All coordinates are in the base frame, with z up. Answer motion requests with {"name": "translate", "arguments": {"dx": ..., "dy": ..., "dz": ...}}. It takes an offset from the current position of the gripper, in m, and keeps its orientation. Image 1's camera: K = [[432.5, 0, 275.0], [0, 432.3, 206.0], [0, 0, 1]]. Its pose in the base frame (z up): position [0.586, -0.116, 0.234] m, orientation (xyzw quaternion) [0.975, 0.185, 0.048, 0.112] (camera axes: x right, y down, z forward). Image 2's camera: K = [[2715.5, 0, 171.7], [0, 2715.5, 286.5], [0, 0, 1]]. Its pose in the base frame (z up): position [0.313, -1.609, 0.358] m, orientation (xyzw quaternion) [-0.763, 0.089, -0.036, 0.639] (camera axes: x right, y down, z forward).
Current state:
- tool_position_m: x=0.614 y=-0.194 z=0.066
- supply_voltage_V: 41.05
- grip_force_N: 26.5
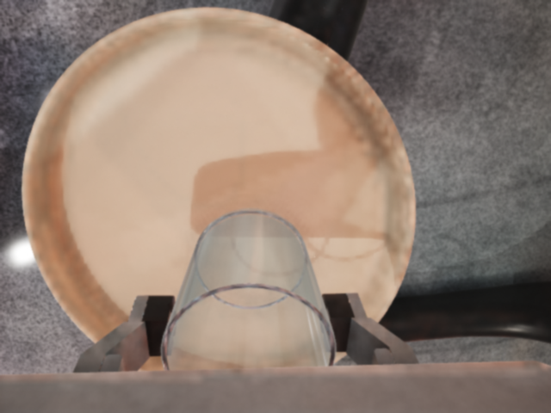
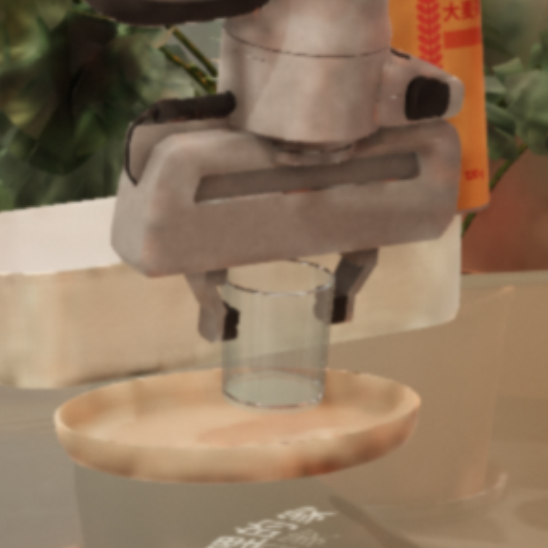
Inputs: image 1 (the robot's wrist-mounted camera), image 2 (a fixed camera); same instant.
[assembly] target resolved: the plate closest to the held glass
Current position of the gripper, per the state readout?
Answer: x=0.614 y=-0.194 z=0.066
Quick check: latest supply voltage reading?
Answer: 41.05 V
